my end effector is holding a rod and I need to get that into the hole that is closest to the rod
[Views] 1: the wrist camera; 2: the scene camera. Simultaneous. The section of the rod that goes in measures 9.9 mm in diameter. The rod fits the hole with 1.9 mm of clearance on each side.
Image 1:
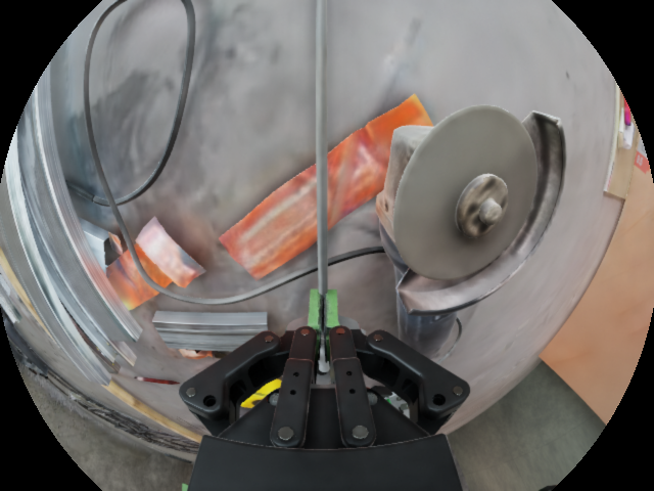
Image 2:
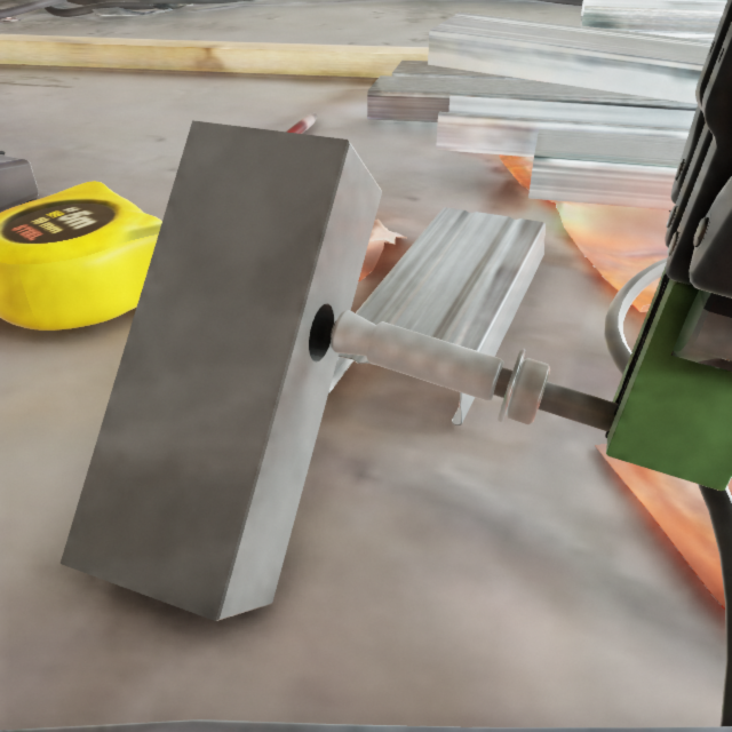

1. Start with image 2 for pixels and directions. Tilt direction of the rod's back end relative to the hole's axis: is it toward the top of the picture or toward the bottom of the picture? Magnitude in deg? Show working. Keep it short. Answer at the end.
Leading end at (334, 328)
50 mm back along its center line: (553, 398)
If it were straight, that would be at (558, 376)
The difference has a component of 23.4 px toward the bottom of the picture
At about 4.83 px/mm, that's 23.4 / 4.83 = 4.8 mm
Its back end leans asin(4.8 / 50) = 6° that way, so its leading end points toward the top of the picture
Final answer: Down, 6°
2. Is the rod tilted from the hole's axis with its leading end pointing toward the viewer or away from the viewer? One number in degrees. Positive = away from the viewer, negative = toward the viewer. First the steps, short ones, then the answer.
If it were straight, the rod would be seen about 69° from end-on
It's seen about 75° from end-on
Its back end leans 75 - 69 = 6° away from the viewer, so its leading end points toward the viewer
Final answer: -6
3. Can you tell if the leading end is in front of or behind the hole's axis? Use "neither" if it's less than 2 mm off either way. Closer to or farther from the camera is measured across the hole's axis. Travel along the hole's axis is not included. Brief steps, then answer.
Image 2: leading end at (334, 328), hole at (321, 332)
Image 1: leading end at (324, 369), hole at (322, 368)
Let g be the gap along the axis, d the offset away from image 2's camera, and s the offset downward in image 2
s ≈ -1.5 mm
In image 2 it looks 2.6 mm out along the axis: 0.92 g + 0.38 d = 2.6
In image 1 it looks 2.0 mm across the axis (right is positive): -0.93 d + 0.36 s = 2.0
Solving: g = 4.0 mm, d = -2.7 mm
Final answer: In front
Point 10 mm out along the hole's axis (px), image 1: (322, 363)
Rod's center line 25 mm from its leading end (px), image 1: (324, 351)
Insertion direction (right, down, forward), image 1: [-0.06, 0.86, 0.50]
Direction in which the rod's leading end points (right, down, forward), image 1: [0.00, 0.92, 0.38]
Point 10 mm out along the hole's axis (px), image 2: (362, 341)
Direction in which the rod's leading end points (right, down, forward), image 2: [-0.93, -0.30, 0.21]
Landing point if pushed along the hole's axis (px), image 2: (318, 325)
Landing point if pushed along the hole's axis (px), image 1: (324, 371)
